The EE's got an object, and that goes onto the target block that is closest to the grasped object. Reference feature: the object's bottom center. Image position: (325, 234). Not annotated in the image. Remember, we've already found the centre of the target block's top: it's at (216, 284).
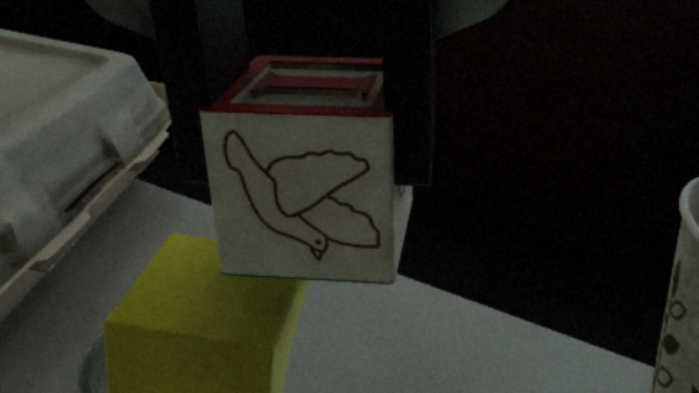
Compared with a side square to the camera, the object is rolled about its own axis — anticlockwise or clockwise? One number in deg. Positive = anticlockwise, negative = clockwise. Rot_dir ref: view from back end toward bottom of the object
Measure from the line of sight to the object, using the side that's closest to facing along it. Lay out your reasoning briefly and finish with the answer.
Across its bottom, its midline runs from (247, 230) to (404, 238)
Square to the camera, that would run from (243, 240) to (404, 227)
So it's rolled about 14° clockwise
Answer: -14

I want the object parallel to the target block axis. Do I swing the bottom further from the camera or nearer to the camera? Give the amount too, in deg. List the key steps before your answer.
Bottom at (325, 234)
20 mm back along its center line: (319, 135)
If it were straight, that would be at (334, 136)
The difference has a component of 1.8 px further from the camera
At about 2.39 px/mm, that's 1.8 / 2.39 = 0.8 mm
Its back end leans asin(0.8 / 20) = 2° that way, so its bottom points nearer to the camera
Answer: 2° further

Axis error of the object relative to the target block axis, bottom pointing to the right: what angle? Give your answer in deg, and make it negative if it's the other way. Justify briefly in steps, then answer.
Bottom at (325, 234)
20 mm back along its center line: (319, 135)
If it were straight, that would be at (334, 136)
The difference has a component of 15.3 px to the left
At about 5.75 px/mm, that's 15.3 / 5.75 = 2.7 mm
Its back end leans asin(2.7 / 20) = 8° that way, so its bottom points to the right
Answer: 8

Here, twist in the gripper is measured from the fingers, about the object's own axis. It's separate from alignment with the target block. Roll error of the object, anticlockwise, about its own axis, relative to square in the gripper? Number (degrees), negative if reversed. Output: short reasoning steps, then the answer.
Across its bottom, its midline runs from (247, 230) to (404, 238)
Square in the fingers, that would run from (247, 231) to (405, 236)
So it's rolled about 1° clockwise
Answer: -1

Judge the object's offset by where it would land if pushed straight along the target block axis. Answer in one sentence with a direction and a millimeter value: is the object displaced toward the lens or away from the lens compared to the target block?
It is displaced 0.7 mm away from the lens.

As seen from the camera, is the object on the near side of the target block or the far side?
far

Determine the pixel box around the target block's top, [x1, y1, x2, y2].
[100, 231, 311, 349]

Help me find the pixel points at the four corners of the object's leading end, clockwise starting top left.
(270, 193), (412, 200), (394, 285), (219, 275)

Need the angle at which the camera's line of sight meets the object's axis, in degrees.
59

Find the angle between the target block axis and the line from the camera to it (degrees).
53

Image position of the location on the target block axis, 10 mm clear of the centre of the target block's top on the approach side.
(217, 238)

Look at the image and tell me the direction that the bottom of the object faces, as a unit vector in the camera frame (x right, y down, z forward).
[0.01, 0.92, 0.40]

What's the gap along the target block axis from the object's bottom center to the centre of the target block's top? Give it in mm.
11.3 mm

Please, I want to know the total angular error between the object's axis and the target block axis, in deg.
8
